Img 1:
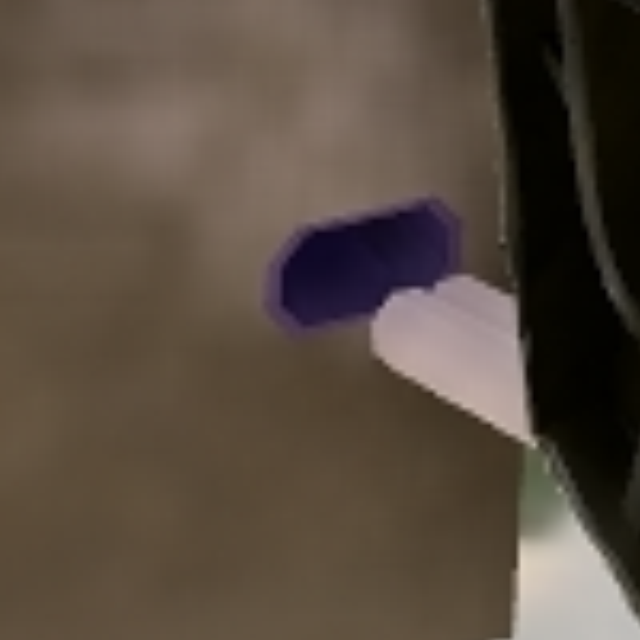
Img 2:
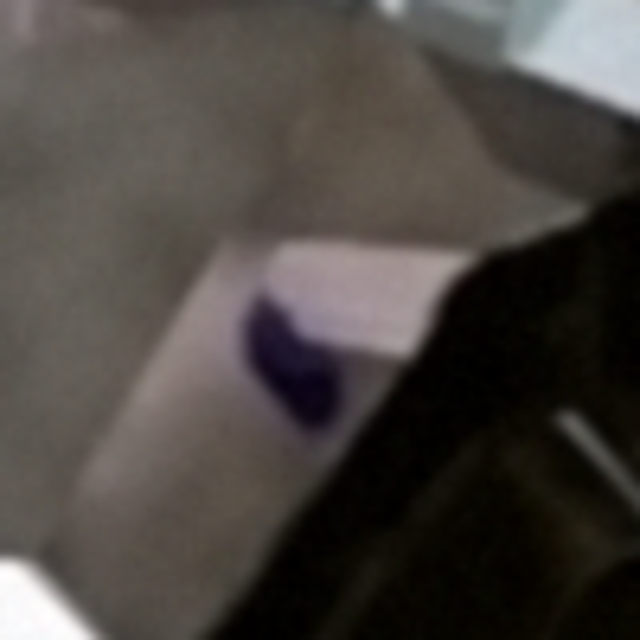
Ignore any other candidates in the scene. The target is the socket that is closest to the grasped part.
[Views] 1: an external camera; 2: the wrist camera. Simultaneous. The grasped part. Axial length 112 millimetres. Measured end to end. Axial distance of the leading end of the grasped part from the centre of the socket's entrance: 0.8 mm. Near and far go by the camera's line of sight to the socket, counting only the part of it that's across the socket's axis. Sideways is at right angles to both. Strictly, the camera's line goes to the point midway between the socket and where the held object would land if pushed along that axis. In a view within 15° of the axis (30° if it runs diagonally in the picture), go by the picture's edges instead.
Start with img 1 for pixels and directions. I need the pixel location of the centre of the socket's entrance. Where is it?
[364, 267]
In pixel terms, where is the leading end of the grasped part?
[430, 322]
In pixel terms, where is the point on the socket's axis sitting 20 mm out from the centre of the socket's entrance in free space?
[631, 529]
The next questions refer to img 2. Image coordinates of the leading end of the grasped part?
[304, 290]
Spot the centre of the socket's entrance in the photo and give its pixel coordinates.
[294, 366]
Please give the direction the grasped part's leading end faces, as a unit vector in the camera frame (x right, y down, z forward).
[-0.70, 0.02, 0.71]
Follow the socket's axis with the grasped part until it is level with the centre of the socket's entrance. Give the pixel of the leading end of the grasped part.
[290, 291]
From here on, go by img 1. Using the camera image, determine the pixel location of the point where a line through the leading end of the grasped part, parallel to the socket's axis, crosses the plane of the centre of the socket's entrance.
[419, 312]
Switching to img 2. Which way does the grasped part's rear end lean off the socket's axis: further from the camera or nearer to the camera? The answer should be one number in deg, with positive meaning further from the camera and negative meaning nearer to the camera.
-10
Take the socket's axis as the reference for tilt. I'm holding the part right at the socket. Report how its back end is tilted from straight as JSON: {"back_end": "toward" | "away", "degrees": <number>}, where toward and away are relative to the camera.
{"back_end": "toward", "degrees": 10}
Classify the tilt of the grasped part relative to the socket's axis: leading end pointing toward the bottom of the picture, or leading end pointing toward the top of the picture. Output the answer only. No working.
Up
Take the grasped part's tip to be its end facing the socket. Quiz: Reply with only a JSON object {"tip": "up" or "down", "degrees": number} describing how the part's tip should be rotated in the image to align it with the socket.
{"tip": "down", "degrees": 7}
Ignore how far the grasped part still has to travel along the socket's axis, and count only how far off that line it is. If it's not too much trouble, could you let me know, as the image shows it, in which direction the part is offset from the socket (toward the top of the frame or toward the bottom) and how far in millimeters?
Toward the top of the frame, 3.4 mm
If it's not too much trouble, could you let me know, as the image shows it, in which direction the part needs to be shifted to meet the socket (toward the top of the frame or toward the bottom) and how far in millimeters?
Toward the bottom of the frame, 3.4 mm
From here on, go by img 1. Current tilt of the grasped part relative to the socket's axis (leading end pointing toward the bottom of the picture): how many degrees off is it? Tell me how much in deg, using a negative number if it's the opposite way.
10
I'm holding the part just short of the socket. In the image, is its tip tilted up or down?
Down
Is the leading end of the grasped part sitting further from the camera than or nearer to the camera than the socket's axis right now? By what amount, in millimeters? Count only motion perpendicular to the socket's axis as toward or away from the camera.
3.4 mm further
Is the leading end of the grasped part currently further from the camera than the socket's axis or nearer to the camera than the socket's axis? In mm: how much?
3.4 mm further
